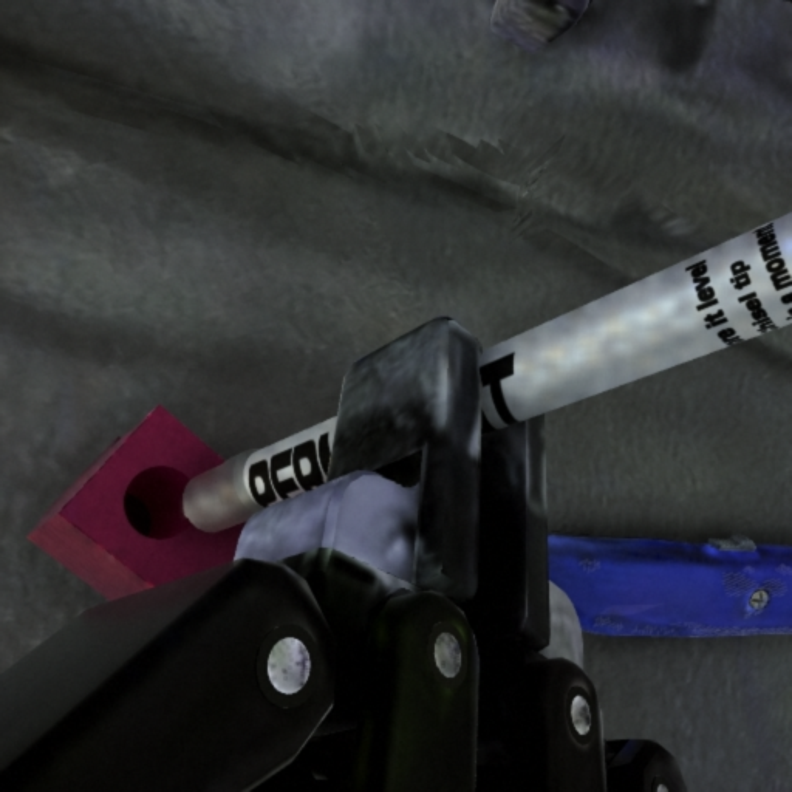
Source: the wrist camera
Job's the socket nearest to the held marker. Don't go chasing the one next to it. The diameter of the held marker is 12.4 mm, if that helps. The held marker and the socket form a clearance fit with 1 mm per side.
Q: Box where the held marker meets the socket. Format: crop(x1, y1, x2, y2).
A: crop(20, 300, 350, 630)
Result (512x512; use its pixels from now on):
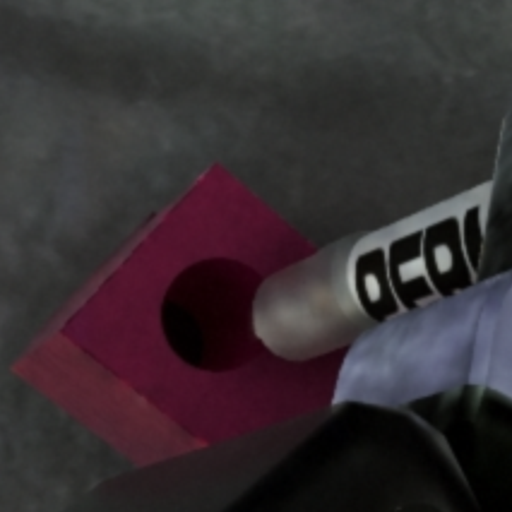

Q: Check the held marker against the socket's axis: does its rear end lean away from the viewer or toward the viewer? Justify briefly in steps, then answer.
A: If it were straight, the held marker would be seen about 18° from end-on
It's seen about 35° from end-on
Its rear end leans 35 - 18 = 17° away from the viewer, so its leading end points toward the viewer
Answer: Away

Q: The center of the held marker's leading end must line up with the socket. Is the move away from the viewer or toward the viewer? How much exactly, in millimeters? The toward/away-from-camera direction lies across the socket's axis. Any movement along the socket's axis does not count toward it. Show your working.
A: Leading end at [259, 328], socket at [220, 314]
Gap along the axis ≈ 0.0 mm
Pushed straight in, it lands at [259, 328]
Its miss has a component of 29.7 px away from the viewer
Scale that way ≈ 7.92 px/mm
Offset = 29.7 / 7.92 = 3.8 mm
Answer: Toward, 3.8 mm

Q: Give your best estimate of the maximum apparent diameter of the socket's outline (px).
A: 116 px

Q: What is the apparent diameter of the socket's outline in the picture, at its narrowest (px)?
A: 113 px

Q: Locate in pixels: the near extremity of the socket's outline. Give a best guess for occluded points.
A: [165, 338]

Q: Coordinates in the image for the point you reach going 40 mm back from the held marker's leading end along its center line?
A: [468, 244]

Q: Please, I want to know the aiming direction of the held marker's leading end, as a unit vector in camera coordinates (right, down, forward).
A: [-0.73, 0.32, 0.60]

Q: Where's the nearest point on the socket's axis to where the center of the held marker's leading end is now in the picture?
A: [220, 314]
